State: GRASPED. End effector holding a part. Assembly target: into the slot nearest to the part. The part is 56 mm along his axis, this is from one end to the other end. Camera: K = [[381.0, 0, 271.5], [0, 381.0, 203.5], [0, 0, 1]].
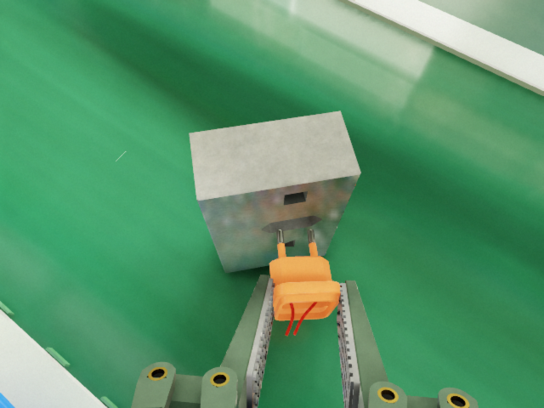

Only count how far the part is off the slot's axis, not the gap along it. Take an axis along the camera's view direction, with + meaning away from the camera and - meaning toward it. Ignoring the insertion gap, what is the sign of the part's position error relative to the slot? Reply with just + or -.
+
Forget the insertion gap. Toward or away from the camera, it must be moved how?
Toward the camera
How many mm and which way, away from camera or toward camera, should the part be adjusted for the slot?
4 mm toward the camera.
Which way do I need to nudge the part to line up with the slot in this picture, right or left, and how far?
Left, 1 mm
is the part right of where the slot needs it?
yes
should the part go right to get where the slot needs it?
no
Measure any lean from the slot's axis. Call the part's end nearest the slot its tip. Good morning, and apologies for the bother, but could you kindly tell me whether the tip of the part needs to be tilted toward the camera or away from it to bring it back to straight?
Toward
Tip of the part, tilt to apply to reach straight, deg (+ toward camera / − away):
9°
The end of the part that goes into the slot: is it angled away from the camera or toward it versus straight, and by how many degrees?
Away from the camera, 9°
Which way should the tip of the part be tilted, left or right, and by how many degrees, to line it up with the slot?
Left, 5 degrees
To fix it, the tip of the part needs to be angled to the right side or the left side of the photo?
It needs to be angled to the left side.
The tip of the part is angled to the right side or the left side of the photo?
It is angled to the right side.
